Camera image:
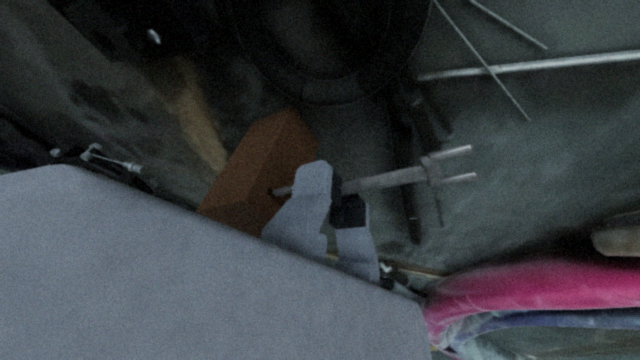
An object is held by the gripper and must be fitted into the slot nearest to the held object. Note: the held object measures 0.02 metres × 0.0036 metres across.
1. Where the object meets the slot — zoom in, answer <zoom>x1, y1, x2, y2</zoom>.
<zoom>240, 120, 400, 280</zoom>
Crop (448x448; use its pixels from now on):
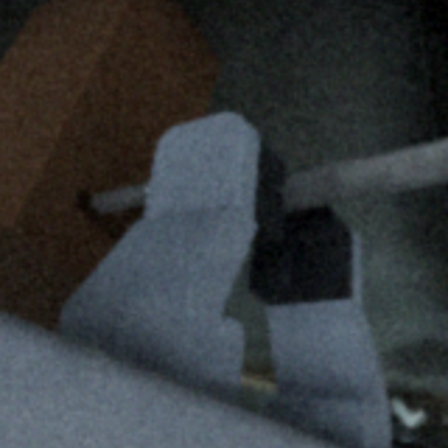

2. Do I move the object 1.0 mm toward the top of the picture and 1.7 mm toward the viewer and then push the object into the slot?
Not yet. Twist the object 2.5° anticlockwise, as seen from its rear end. Then make that move, and push it straight in.

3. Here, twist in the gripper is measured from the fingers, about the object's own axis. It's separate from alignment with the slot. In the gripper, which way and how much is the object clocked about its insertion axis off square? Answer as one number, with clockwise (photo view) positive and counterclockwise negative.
14.5°

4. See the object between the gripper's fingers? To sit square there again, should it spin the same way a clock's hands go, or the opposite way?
It should spin the opposite way to a clock's hands, by 14.5°.

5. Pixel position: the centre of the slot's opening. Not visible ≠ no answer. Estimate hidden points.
(107, 223)

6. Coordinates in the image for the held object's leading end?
(115, 226)

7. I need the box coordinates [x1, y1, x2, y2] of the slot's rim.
[74, 190, 136, 254]

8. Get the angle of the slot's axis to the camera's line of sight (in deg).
48.4

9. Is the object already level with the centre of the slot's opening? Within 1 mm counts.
Yes

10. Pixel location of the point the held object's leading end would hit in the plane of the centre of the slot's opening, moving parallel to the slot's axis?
(112, 227)

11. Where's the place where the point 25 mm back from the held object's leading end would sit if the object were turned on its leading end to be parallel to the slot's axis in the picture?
(210, 208)
